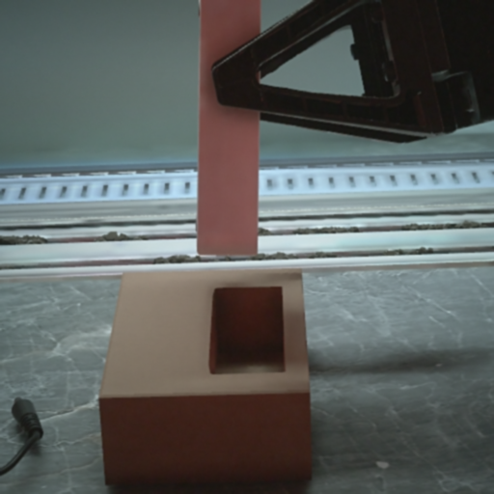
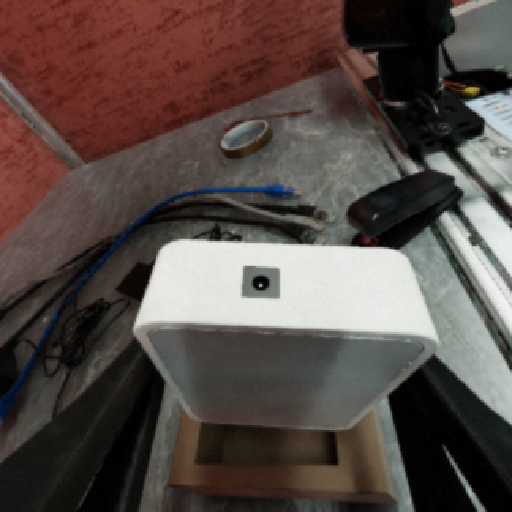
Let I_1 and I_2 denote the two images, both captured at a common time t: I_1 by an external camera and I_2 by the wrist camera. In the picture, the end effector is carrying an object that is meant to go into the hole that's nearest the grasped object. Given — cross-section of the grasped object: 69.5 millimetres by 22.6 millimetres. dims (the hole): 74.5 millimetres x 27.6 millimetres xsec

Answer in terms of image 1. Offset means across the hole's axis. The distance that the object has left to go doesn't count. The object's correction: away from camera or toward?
Toward the camera.
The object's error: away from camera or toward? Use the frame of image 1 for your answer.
Away from the camera.
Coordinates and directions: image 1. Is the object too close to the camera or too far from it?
Too far
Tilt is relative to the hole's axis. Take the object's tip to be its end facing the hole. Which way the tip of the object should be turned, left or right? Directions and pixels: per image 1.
It should be turned to the right.
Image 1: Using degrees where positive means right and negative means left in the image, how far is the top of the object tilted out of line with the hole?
2.9°
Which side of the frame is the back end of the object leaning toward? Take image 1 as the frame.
Right
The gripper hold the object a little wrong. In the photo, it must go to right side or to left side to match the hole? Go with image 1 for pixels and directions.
Right side
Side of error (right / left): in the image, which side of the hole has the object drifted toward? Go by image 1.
Left
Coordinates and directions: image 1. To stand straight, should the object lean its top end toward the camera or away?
toward
